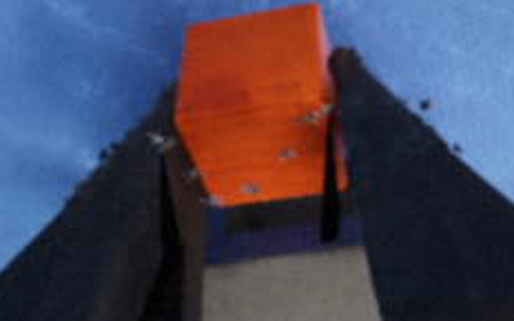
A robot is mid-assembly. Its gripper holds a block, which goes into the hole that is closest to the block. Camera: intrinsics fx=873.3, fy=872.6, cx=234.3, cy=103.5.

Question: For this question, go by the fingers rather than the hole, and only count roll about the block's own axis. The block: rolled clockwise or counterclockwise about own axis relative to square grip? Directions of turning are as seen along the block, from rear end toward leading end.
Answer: clockwise
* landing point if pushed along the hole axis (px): [296, 203]
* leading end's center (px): [280, 149]
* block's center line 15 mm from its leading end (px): [261, 96]
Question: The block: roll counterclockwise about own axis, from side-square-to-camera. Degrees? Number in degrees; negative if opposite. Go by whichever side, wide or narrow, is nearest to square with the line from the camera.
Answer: -15
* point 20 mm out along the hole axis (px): [268, 104]
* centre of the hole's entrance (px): [291, 183]
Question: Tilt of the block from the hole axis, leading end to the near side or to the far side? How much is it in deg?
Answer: far side, 12 degrees
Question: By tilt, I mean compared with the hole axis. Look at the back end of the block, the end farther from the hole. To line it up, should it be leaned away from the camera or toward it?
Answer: Away
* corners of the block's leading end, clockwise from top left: [221, 112], [342, 93], [348, 191], [213, 209]
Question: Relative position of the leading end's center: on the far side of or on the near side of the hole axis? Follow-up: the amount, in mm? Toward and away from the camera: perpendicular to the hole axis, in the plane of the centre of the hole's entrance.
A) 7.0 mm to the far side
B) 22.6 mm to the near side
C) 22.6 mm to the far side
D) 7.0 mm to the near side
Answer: D
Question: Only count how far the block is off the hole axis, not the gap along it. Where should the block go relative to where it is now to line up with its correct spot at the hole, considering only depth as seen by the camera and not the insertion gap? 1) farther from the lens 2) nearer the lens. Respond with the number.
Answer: 1
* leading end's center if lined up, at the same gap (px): [276, 130]
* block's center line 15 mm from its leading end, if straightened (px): [261, 85]
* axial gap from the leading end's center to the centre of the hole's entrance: 13.7 mm
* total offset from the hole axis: 7.0 mm
